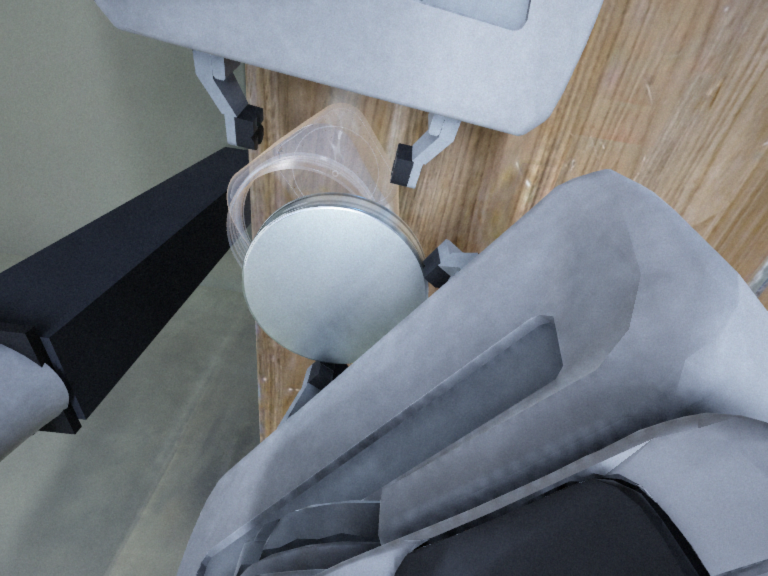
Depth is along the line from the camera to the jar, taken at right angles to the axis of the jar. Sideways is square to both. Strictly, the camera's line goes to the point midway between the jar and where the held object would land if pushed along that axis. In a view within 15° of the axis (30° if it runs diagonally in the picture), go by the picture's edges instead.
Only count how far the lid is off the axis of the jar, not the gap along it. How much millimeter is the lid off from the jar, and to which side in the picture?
22.9 mm to the right
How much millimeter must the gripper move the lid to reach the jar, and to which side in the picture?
22.9 mm to the left
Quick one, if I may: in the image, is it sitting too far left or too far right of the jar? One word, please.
right
